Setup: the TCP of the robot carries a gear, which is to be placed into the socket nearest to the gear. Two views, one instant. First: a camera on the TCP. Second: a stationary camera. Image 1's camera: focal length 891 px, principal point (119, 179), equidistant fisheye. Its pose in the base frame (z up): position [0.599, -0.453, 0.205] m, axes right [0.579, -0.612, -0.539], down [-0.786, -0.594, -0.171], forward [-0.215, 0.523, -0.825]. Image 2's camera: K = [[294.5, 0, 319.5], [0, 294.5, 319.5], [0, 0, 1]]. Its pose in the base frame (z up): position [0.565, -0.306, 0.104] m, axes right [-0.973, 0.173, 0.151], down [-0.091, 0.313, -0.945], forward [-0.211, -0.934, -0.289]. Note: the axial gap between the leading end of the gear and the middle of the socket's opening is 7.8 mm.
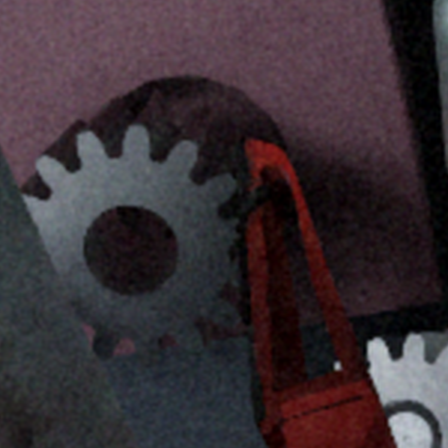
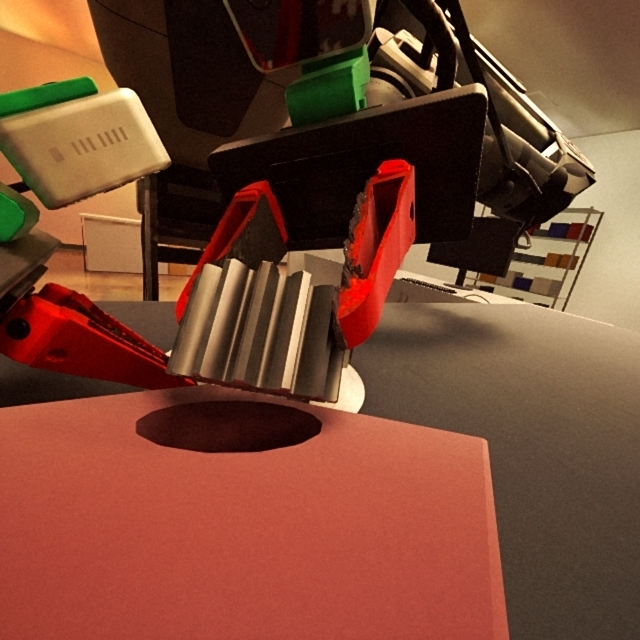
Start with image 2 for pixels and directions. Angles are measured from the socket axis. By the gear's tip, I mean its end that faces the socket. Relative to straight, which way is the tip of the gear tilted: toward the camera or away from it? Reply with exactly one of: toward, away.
toward

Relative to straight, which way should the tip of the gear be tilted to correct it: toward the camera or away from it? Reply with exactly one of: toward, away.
away

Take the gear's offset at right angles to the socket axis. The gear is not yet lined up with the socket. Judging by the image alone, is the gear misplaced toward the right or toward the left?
Toward the right

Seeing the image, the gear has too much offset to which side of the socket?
The right

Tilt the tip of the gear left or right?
Right

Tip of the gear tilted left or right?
Left

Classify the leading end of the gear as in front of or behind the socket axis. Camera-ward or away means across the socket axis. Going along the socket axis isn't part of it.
In front

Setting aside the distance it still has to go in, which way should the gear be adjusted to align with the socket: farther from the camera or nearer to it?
Farther

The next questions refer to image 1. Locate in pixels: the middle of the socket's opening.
(183, 188)

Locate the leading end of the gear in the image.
(154, 202)

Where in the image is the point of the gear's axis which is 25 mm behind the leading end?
(131, 250)

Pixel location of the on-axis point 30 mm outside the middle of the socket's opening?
(144, 200)

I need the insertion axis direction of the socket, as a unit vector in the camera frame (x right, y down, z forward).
[0.28, -0.06, 0.96]

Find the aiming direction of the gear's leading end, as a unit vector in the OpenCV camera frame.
[0.19, -0.29, 0.94]

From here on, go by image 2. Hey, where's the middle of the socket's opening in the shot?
(236, 419)

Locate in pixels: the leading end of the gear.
(255, 389)

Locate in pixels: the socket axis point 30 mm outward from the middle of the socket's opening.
(247, 302)

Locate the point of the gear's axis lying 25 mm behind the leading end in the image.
(275, 298)

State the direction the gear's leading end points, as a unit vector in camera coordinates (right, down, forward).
[-0.16, 0.94, -0.30]

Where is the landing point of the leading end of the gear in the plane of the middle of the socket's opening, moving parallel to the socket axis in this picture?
(252, 421)

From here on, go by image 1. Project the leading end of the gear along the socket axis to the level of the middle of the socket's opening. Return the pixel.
(164, 199)

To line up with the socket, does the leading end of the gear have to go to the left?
No

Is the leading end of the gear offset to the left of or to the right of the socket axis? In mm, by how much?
Left, 4 mm

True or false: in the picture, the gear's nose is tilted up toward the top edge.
True

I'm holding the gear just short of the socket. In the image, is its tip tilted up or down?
Up

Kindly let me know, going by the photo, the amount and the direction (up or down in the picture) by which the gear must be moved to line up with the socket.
Up, 2 mm

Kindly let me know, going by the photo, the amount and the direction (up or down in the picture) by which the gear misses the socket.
Down, 2 mm
